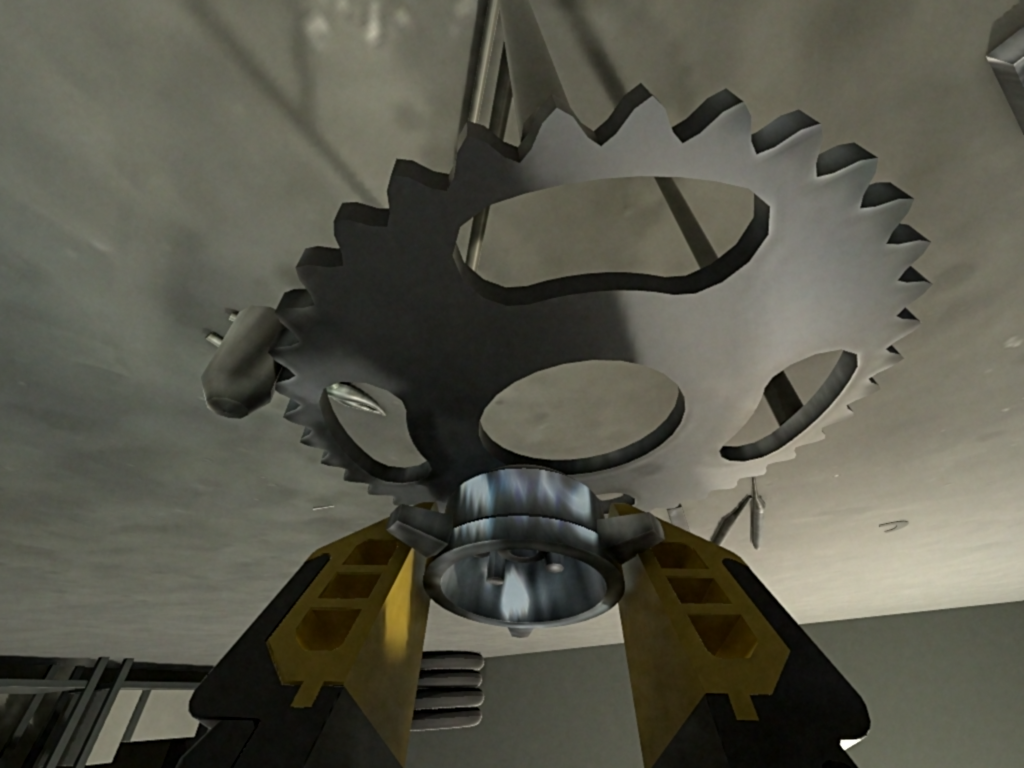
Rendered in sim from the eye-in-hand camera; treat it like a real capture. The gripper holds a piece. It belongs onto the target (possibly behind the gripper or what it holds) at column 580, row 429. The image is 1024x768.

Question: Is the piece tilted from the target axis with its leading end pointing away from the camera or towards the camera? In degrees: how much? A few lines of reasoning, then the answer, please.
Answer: If it were straight, the piece would be seen about 67° from end-on
It's seen about 56° from end-on
Its tail end leans 67 - 56 = 11° towards the camera, so its leading end points away from the camera
Answer: away, 11°

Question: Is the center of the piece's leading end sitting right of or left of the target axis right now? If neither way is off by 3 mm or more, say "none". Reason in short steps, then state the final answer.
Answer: Leading end at [524, 502], target at [580, 429]
Gap along the axis ≈ 7.0 mm
Pushed straight on, it lands at [522, 483]
Its miss has a component of 62.6 px left
Scale that way ≈ 3.15 px/mm
Offset = 62.6 / 3.15 = 19.9 mm
Answer: left

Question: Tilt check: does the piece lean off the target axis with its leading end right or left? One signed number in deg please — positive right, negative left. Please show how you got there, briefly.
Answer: Leading end at [524, 502]
20 mm back along its center line: [523, 560]
If it were straight, that would be at [528, 565]
The difference has a component of 3.7 px left
At about 3.28 px/mm, that's 3.7 / 3.28 = 1.1 mm
Its tail end leans asin(1.1 / 20) = 3° that way, so its leading end points right
Answer: +3

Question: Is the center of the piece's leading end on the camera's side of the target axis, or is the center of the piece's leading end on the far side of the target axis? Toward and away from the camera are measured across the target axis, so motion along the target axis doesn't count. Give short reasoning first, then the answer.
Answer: Leading end at [524, 502], target at [580, 429]
Gap along the axis ≈ 7.0 mm
Pushed straight on, it lands at [522, 483]
Its miss has a component of 47.5 px away from the camera
Scale that way ≈ 1.51 px/mm
Offset = 47.5 / 1.51 = 31.5 mm
Answer: far side
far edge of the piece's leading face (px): [530, 535]
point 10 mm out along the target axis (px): [585, 460]
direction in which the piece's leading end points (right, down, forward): [0.04, -0.64, 0.77]
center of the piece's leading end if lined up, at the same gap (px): [584, 450]
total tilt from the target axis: 12°
